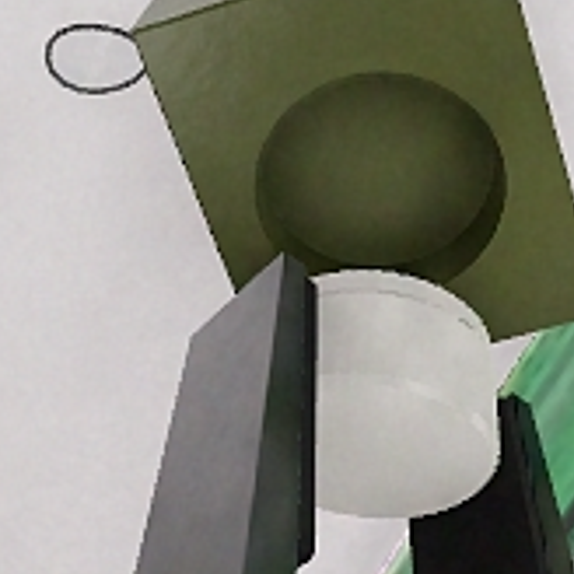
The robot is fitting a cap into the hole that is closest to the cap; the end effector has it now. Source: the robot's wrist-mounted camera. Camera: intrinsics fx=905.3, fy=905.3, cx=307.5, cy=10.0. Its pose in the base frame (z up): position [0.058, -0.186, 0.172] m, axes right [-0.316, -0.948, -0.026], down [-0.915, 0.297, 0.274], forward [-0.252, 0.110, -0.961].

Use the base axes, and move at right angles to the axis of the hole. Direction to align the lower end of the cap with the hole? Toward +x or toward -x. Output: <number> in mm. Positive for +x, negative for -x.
21.5
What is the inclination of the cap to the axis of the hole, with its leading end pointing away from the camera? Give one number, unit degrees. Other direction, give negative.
-18
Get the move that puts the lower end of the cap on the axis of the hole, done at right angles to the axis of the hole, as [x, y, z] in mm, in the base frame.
[21.5, -8.4, 0.0]
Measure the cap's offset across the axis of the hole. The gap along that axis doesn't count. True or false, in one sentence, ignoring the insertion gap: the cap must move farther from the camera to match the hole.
False, it must not move farther from the camera.
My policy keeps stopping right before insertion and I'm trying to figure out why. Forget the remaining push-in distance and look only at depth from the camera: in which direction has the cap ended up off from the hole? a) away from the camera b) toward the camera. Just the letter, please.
a
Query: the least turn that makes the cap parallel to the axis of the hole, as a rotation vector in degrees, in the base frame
[10, 16, 0]
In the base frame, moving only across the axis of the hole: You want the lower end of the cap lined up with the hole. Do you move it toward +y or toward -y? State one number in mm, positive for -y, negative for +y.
8.4
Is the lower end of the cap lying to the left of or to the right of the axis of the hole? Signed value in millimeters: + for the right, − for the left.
-3.4
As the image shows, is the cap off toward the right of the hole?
No
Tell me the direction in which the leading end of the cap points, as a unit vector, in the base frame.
[0.28, -0.17, -0.94]
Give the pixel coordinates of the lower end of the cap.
(372, 346)
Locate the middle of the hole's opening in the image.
(379, 190)
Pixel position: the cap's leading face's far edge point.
(383, 414)
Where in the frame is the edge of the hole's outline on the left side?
(254, 199)
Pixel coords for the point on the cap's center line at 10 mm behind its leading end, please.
(369, 402)
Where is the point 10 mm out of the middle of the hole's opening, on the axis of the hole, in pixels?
(383, 219)
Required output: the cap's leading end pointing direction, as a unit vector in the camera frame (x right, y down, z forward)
[0.10, -0.57, 0.82]
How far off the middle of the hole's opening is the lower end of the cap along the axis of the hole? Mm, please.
10.3 mm
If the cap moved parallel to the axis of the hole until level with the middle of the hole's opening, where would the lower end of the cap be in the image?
(370, 309)
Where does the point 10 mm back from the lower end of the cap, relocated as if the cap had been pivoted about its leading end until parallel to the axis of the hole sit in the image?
(375, 387)
